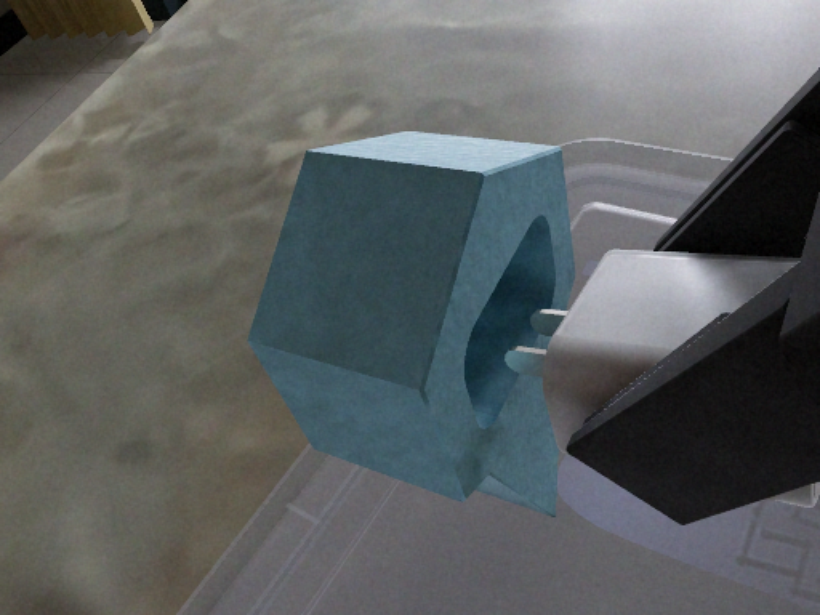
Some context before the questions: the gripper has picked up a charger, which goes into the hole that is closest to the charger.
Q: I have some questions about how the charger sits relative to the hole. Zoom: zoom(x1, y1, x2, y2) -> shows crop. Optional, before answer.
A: zoom(330, 130, 760, 560)
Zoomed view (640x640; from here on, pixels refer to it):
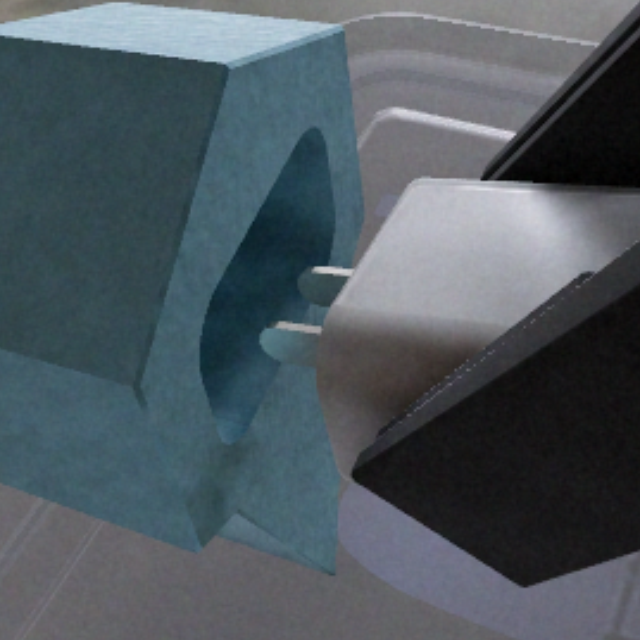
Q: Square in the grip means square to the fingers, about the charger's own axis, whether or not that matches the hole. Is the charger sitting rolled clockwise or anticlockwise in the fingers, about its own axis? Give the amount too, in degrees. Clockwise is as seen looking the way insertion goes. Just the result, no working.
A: 7.9° clockwise
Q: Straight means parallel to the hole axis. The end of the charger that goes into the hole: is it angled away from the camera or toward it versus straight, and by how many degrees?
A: Away from the camera, 7.3°
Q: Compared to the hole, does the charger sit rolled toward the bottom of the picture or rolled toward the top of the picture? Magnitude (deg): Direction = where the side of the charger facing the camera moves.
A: 9.7° up
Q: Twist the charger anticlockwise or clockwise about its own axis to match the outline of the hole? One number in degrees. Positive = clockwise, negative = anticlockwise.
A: -9.7
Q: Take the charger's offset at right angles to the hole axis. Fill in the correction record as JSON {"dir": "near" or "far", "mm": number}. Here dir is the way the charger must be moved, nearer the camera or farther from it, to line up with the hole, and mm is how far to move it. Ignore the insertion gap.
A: {"dir": "near", "mm": 4}
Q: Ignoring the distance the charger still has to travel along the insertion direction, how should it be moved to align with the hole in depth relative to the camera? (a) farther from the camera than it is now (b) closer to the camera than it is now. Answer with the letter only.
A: b
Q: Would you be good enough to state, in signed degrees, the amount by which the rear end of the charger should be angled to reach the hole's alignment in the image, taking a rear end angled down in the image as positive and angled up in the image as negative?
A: +5.4°
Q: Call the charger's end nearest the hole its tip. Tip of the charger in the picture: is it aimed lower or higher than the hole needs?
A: lower
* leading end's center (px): x=281, y=311
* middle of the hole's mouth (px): x=274, y=283
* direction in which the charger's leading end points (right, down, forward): [-0.81, -0.09, 0.58]
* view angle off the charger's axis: 63.2°
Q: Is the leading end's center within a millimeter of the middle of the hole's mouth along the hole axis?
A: yes
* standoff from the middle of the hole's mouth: 0 mm
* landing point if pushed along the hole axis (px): x=279, y=310
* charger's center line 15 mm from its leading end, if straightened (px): x=383, y=335
